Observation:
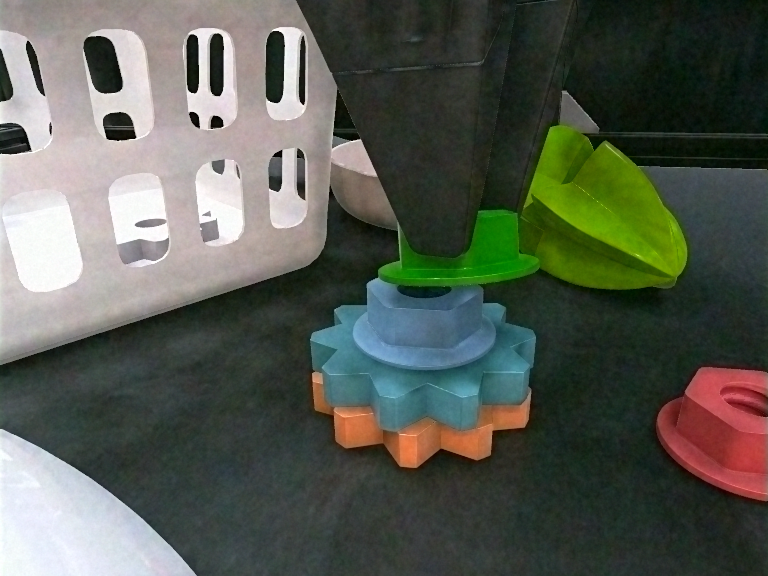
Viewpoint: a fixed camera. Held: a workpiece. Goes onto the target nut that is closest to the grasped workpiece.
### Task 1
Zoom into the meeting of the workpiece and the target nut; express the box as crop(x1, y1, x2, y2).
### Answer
crop(330, 70, 700, 440)
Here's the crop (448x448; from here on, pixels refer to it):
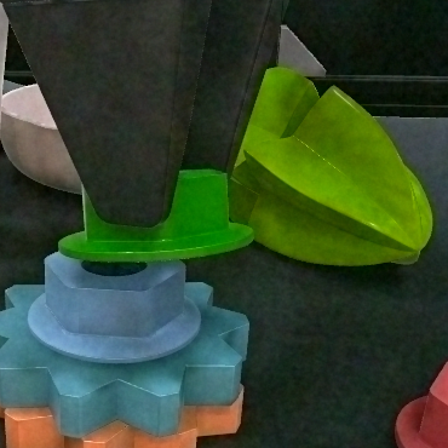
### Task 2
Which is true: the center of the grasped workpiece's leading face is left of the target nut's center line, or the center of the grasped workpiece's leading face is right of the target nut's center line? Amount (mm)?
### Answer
7.3 mm right
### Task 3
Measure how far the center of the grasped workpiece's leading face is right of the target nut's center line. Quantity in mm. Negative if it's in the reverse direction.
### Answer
7.3
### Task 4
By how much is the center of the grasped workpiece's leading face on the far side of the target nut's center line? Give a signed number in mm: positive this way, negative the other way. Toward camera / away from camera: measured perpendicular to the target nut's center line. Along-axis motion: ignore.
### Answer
-6.2
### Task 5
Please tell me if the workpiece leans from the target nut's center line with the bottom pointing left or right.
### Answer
Right
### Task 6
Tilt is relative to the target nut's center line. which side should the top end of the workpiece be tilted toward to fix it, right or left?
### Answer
right
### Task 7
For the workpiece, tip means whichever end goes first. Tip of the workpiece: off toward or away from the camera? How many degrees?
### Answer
Toward, 13°
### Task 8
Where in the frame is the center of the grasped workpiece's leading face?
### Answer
[154, 245]
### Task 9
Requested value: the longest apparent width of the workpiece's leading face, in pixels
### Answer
195
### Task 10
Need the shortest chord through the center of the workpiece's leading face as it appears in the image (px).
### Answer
32
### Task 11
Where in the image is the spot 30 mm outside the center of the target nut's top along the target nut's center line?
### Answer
[115, 102]
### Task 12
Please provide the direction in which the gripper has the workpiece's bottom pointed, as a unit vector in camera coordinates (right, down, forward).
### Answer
[0.08, 0.98, 0.18]
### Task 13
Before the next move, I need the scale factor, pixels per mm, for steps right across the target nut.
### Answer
5.3
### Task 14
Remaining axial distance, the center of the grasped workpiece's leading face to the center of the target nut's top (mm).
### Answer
6.1 mm
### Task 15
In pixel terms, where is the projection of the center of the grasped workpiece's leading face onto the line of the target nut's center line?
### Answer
[114, 232]
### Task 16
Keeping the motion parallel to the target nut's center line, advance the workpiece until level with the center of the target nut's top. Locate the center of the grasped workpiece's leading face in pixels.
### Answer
[153, 276]
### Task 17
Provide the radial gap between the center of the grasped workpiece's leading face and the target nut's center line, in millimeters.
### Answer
9.6
